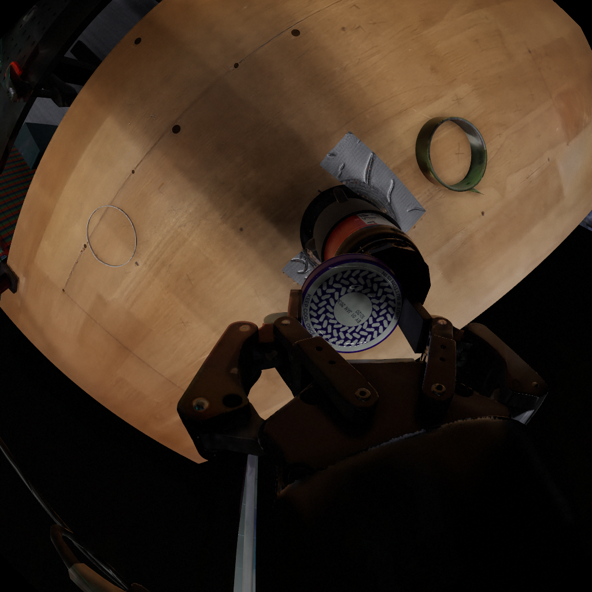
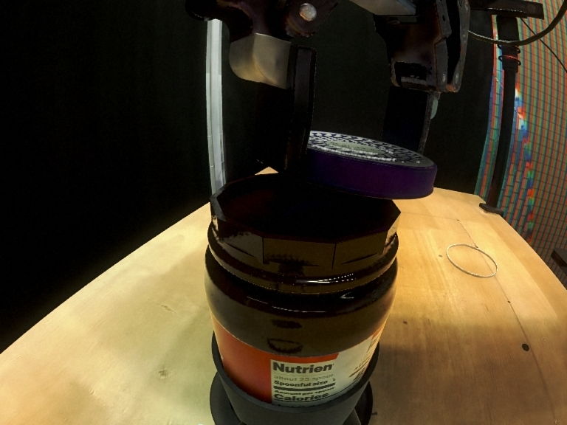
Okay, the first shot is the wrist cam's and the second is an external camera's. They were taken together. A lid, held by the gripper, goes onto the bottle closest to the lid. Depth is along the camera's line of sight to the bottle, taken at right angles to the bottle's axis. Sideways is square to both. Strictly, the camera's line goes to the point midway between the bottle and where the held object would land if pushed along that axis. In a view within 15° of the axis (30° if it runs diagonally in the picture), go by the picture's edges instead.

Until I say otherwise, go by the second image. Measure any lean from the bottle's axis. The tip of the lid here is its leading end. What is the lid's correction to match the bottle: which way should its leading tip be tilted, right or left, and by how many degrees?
Right, 4.3 degrees
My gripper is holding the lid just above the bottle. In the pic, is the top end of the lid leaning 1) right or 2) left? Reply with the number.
1
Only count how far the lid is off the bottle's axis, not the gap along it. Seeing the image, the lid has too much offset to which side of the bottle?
The right
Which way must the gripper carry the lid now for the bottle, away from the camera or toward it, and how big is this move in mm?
Toward the camera, 24.4 mm.
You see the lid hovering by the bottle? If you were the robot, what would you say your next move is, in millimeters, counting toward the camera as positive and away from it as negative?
+24.4 mm
